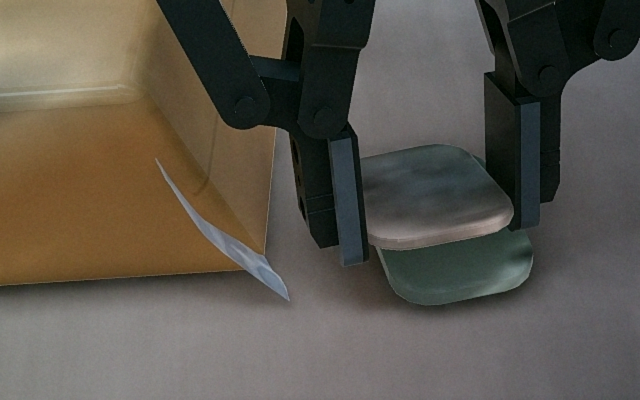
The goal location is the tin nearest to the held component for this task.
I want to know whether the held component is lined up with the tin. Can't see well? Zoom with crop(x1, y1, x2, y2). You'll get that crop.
crop(290, 50, 640, 400)
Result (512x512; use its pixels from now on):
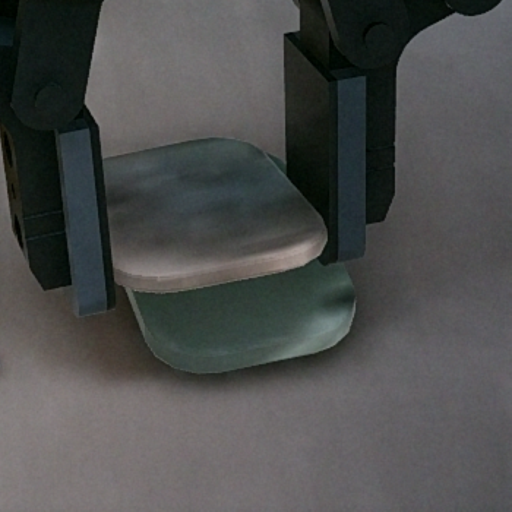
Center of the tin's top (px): [222, 243]
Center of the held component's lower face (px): [190, 219]
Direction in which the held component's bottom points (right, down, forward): [0.11, 0.89, 0.43]
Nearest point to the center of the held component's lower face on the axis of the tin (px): [223, 202]

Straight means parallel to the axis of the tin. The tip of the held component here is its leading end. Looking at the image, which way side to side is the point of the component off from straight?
Right

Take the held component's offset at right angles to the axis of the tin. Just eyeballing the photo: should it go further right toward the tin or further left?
It should go further right.

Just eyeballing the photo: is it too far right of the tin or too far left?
It's too far left.

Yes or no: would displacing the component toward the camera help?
No

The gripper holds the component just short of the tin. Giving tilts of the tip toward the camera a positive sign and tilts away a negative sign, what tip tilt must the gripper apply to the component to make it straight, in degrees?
-17°

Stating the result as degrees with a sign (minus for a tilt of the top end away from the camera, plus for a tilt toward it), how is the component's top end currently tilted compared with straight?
-17°
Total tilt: 17°
